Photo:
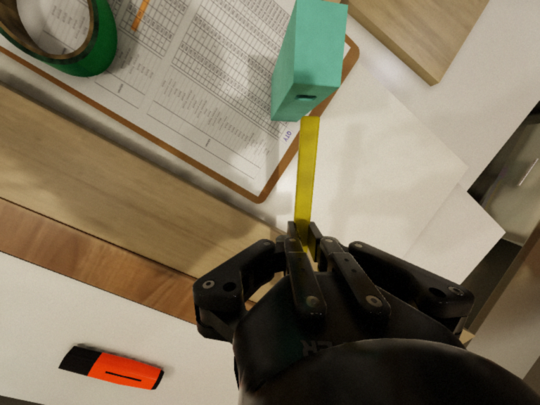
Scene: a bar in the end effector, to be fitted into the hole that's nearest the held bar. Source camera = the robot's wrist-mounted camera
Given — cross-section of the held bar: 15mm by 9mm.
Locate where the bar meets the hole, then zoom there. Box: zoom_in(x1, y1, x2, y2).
zoom_in(260, 60, 380, 180)
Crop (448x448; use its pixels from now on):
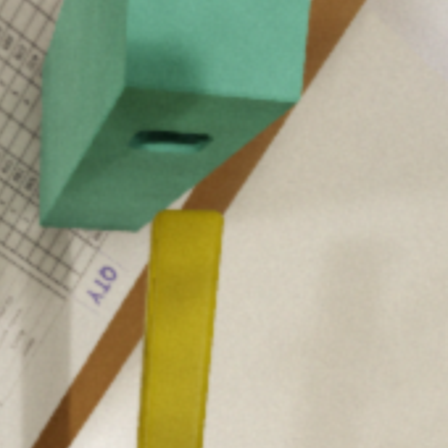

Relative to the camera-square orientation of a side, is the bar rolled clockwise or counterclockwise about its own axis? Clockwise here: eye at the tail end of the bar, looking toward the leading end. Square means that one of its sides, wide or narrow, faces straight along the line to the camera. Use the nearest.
Clockwise

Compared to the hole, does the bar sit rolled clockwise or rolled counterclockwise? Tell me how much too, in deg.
10.2° counterclockwise

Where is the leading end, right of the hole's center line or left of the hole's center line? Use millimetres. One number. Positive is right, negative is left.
5

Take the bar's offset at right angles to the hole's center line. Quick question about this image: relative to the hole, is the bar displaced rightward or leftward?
It's displaced rightward.

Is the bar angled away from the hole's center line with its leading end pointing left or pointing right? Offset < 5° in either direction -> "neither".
neither
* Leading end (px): [187, 212]
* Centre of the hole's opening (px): [169, 142]
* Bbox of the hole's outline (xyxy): [124, 128, 218, 154]
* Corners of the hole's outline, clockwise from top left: [138, 128], [218, 135], [197, 154], [124, 148]
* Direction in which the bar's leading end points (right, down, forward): [0.02, -0.96, -0.27]
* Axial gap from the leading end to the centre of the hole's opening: 13 mm
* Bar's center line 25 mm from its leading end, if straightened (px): [179, 331]
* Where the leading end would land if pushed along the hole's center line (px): [192, 144]
